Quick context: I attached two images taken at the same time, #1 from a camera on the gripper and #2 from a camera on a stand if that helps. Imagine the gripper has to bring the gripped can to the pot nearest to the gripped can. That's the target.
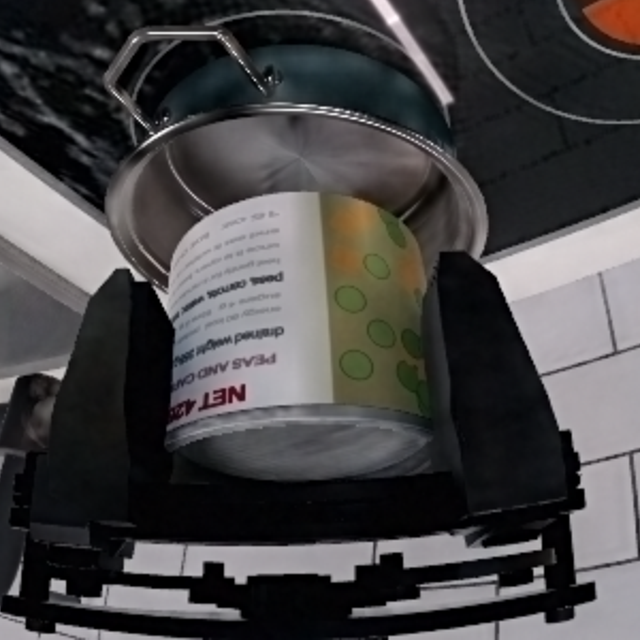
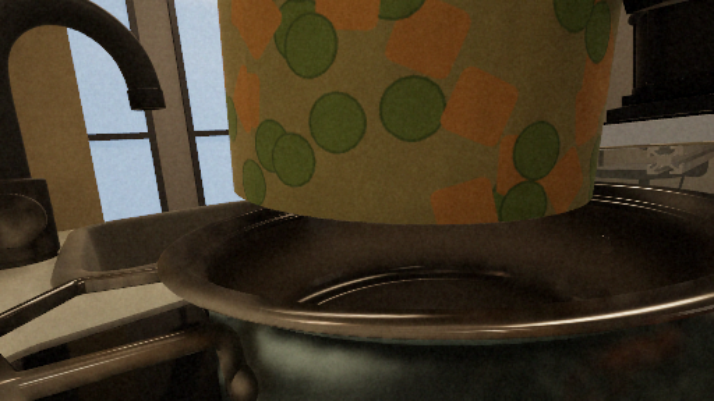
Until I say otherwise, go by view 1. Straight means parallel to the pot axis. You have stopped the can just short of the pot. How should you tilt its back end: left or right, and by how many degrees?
Left, 5°
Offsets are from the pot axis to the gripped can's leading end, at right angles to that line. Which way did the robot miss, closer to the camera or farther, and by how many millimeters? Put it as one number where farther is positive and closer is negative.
+4.9 mm
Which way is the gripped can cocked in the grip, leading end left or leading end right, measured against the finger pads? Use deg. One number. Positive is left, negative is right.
0
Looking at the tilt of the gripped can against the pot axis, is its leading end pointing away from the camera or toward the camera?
Away
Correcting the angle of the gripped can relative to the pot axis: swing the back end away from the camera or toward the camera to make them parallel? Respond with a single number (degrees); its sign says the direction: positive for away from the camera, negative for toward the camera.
5
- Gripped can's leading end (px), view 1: (296, 277)
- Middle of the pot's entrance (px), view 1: (293, 245)
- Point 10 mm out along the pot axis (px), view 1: (290, 278)
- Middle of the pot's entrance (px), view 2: (426, 207)
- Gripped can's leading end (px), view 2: (401, 179)
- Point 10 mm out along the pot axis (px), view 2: (422, 160)
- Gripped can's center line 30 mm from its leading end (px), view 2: (405, 19)
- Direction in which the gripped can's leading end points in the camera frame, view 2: [0.00, 0.97, 0.23]
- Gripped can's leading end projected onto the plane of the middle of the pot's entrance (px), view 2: (404, 210)
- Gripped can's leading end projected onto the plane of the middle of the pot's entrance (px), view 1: (298, 256)
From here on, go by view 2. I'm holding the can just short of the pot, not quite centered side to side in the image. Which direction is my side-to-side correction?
Rightward.
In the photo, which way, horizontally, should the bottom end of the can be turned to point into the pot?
Right
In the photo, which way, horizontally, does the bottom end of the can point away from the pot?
Left
